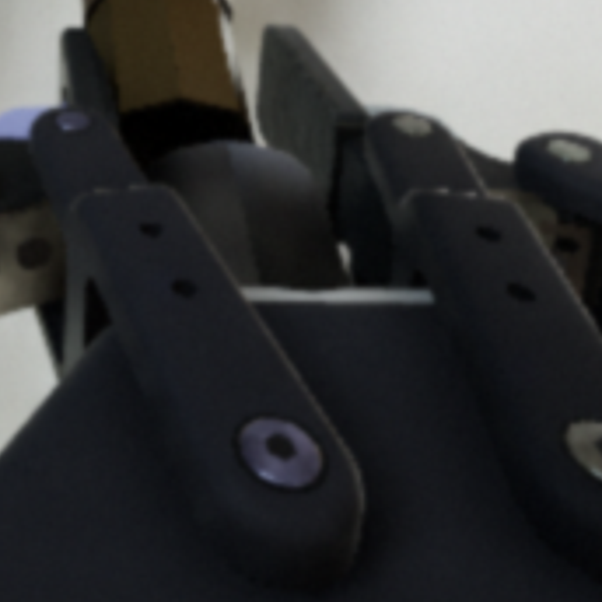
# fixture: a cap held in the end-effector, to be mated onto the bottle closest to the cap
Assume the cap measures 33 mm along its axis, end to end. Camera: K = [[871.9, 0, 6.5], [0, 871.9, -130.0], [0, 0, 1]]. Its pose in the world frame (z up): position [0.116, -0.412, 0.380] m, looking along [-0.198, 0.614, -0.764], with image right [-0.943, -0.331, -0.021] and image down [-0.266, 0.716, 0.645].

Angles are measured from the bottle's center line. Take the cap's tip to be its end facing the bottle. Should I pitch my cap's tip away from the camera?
No.
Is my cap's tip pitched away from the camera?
Yes.
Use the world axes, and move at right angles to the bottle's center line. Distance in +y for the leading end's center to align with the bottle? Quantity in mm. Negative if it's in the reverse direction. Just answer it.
-0.2
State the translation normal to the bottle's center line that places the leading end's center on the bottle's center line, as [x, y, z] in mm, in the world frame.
[6.1, -0.2, 0.0]
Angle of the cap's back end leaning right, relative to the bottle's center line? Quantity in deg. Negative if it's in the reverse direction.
2
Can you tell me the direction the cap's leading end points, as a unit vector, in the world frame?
[-0.02, 0.09, -1.00]
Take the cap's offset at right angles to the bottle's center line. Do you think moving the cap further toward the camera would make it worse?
No
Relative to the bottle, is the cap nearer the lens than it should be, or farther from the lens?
Farther
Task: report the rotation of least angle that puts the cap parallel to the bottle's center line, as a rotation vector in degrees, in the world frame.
[-5, -1, 0]
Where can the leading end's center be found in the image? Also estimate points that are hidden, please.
[216, 199]
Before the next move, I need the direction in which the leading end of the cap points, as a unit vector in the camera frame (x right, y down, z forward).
[0.01, -0.57, 0.82]
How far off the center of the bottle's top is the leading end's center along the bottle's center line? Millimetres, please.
8.1 mm
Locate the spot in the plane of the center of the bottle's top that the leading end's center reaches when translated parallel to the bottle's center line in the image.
[208, 153]
